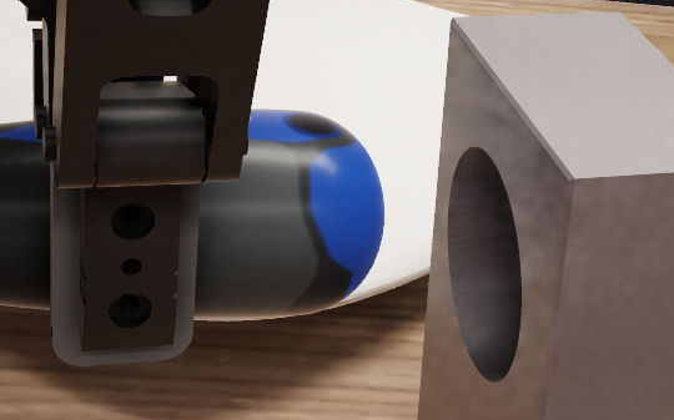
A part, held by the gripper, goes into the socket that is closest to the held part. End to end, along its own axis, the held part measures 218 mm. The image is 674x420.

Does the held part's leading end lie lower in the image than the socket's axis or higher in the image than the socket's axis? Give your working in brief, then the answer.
Leading end at (378,211), socket at (482,263)
Gap along the axis ≈ 17.0 mm
Pushed straight in, it lands at (467,205)
Its miss has a component of 58.7 px toward the top of the picture
Scale that way ≈ 5.5 px/mm
Offset = 58.7 / 5.5 = 10.7 mm
=> Higher
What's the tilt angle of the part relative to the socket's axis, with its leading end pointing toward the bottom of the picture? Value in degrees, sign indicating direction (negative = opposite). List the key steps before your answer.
Leading end at (378,211)
50 mm back along its center line: (95,212)
If it were straight, that would be at (94,231)
The difference has a component of 17.8 px toward the top of the picture
At about 5.87 px/mm, that's 17.8 / 5.87 = 3.0 mm
Its rear end leans asin(3.0 / 50) = 3° that way, so its leading end points toward the bottom of the picture
=> +3
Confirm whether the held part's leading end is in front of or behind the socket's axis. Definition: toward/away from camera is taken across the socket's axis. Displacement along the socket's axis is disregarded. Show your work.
Leading end at (378,211), socket at (482,263)
Gap along the axis ≈ 17.0 mm
Pushed straight in, it lands at (467,205)
Its miss has a component of 9.7 px away from the viewer
Scale that way ≈ 1.61 px/mm
Offset = 9.7 / 1.61 = 6.0 mm
=> Behind
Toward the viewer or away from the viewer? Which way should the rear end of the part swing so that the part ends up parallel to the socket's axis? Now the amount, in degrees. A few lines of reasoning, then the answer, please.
If it were straight, the part would be seen about 76° from end-on
It's seen about 73° from end-on
Its rear end leans 76 - 73 = 3° toward the viewer, so its leading end points away from the viewer
=> Away, 3°
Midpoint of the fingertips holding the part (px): (108,250)
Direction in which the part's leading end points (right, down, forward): [0.93, 0.01, 0.36]
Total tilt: 5°
